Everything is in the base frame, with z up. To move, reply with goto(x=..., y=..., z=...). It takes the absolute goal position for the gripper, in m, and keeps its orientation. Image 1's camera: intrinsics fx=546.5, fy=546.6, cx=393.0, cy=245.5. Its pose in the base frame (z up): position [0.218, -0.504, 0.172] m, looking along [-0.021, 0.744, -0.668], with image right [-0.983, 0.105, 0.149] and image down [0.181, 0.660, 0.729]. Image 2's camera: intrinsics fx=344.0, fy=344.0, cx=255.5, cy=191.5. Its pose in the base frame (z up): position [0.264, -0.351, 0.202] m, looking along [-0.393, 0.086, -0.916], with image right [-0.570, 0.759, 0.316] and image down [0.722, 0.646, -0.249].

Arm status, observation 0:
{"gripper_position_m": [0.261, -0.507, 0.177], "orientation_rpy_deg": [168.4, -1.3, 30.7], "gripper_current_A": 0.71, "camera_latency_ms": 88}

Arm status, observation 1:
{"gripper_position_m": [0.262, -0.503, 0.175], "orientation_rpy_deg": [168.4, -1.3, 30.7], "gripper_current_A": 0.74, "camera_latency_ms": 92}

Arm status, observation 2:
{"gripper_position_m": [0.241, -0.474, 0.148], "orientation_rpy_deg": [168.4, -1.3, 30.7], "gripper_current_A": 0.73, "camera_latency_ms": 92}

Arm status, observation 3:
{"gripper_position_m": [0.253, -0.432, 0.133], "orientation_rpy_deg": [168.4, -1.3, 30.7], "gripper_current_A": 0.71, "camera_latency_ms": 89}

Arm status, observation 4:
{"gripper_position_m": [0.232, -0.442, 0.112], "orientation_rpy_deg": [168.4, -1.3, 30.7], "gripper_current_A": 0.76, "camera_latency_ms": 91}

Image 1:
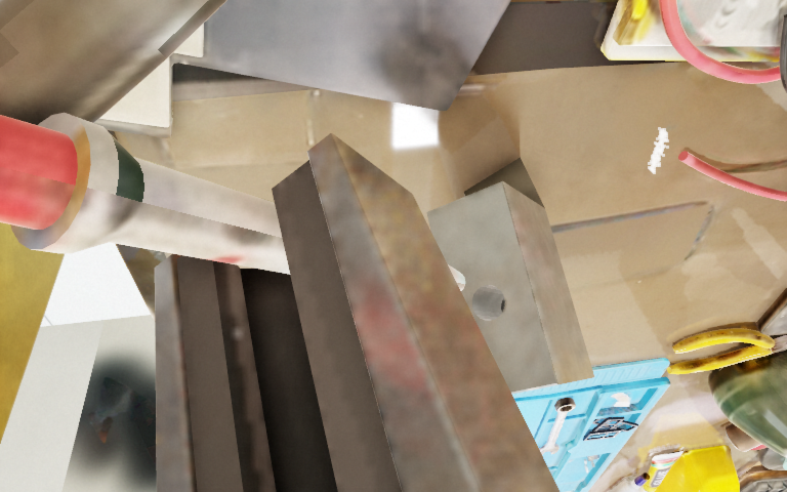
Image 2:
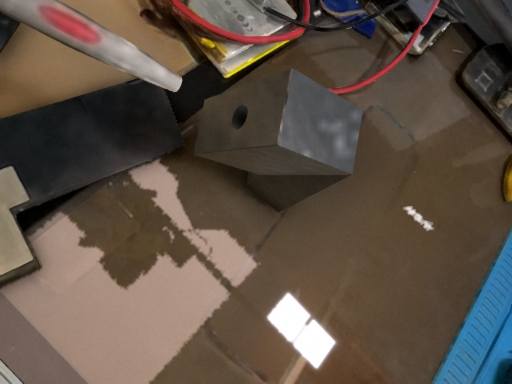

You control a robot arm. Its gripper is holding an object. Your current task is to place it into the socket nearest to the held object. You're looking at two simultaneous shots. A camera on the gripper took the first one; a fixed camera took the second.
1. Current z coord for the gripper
0.112
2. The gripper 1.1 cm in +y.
goto(x=0.232, y=-0.431, z=0.112)
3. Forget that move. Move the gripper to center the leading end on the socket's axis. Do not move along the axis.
goto(x=0.235, y=-0.439, z=0.114)
